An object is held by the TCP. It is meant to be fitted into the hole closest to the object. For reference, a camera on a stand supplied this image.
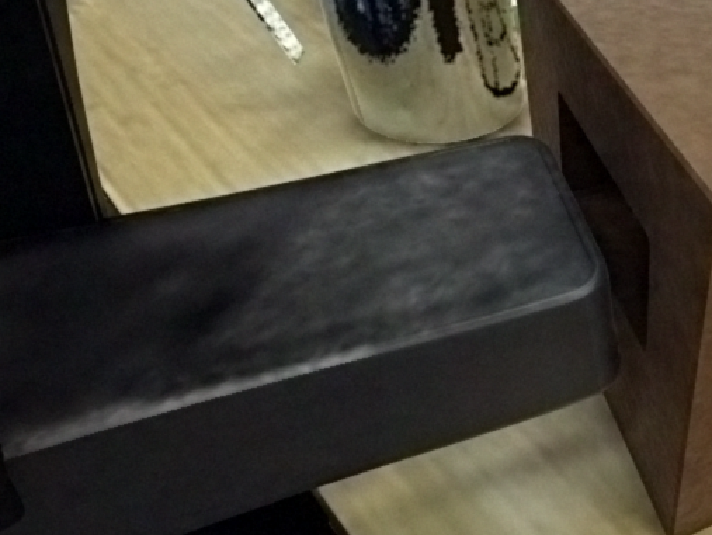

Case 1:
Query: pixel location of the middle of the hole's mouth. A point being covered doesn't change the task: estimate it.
(597, 213)
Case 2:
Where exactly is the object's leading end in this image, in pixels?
(587, 249)
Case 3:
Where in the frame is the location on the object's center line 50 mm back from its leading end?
(315, 320)
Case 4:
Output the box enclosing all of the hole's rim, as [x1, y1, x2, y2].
[557, 97, 649, 349]
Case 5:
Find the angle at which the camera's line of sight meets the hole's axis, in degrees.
76°
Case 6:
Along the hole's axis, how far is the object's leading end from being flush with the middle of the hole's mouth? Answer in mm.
4.6 mm
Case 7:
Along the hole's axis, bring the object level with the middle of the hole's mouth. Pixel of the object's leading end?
(608, 243)
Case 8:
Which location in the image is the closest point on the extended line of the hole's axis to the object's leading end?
(576, 217)
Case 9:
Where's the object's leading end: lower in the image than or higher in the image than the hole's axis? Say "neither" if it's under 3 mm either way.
Lower
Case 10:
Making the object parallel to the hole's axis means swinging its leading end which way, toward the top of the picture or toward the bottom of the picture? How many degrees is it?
Down, 1°
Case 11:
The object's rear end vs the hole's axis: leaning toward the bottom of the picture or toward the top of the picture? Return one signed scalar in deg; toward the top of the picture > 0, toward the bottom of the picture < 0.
-1
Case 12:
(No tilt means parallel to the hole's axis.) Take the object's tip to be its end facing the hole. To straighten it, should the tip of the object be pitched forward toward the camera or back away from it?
The tip should be pitched back away from the camera.
